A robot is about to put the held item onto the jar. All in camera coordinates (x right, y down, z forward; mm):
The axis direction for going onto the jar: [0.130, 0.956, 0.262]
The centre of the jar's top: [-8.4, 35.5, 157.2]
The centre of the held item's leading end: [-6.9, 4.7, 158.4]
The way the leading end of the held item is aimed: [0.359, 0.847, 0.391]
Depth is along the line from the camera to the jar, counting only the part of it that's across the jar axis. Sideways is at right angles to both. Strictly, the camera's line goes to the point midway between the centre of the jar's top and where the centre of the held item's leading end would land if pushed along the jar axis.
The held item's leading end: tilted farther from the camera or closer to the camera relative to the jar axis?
Farther
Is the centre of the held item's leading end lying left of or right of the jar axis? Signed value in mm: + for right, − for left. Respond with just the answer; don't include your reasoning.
6.2
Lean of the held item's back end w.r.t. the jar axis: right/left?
Left
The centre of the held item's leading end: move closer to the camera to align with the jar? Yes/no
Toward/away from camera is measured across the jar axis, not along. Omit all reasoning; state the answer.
Yes
